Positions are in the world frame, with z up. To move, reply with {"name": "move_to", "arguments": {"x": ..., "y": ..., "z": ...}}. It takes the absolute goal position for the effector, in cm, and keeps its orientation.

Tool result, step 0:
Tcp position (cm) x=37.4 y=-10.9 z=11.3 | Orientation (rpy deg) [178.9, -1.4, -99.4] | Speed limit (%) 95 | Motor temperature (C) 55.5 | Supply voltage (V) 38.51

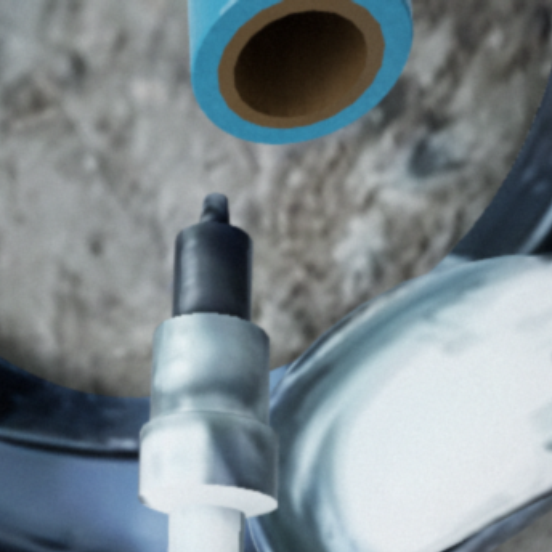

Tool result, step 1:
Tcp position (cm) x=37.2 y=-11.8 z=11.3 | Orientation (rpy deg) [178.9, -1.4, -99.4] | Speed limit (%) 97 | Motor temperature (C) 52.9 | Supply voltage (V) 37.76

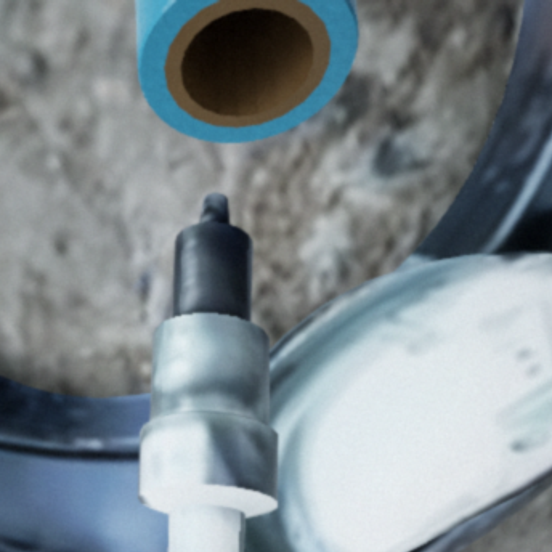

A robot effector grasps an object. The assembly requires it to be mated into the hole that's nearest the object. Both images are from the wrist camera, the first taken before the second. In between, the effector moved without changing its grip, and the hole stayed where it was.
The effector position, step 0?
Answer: x=37.4 y=-10.9 z=11.3

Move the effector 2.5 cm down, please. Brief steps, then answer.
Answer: Now at x=37.2 y=-11.8 z=11.3
Move by x=0.0 y=0.0 z=-2.5
x: 37.2 + 0.0 = 37.2
y: -11.8 + 0.0 = -11.8
z: 11.3 - 2.5 = 8.8
So: {"name": "move_to", "arguments": {"x": 37.2, "y": -11.8, "z": 8.8}}
